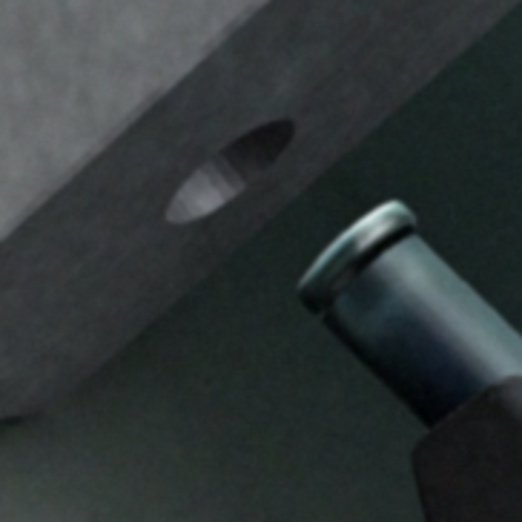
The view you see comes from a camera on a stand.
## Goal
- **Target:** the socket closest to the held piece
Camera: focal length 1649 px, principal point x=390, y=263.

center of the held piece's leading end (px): x=347, y=248
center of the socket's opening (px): x=231, y=172
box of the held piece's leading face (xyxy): [294, 199, 400, 298]
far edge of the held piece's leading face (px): x=355, y=260
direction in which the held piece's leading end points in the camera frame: [-0.67, -0.72, 0.18]
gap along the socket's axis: 1.3 cm
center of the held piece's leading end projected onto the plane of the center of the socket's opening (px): x=269, y=150
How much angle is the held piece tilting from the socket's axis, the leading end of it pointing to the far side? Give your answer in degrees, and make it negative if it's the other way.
0
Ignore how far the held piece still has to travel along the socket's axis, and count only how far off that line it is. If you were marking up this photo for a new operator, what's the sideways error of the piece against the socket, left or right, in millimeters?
Right, 4 mm
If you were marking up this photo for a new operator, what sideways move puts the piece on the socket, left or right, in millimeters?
Left, 4 mm
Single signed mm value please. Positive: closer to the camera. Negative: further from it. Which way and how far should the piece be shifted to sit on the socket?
2
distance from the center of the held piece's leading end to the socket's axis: 0.5 cm
